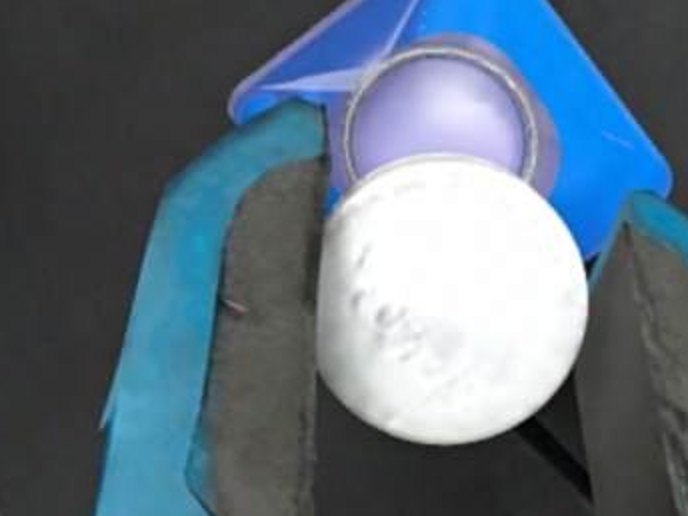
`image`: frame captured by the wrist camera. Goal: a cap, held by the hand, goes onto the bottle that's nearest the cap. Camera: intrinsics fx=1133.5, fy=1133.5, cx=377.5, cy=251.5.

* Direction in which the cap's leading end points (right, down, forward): [0.03, -0.10, 0.99]
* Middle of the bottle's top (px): [440, 143]
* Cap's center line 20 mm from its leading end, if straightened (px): [441, 308]
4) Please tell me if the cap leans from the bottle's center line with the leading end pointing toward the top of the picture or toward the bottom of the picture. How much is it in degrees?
Down, 2.3°
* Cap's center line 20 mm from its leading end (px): [442, 302]
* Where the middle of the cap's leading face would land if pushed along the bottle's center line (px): [437, 264]
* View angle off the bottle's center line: 2.7°
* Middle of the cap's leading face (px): [439, 284]
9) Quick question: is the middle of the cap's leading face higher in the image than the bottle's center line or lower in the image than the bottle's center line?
Lower
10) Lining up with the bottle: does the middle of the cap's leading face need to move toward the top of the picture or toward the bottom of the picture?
Up
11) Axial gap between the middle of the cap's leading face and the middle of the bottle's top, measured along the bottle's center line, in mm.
Unclear from nearly end-on: roughly 8 to 28 mm. A side view would help.
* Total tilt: 2.4°
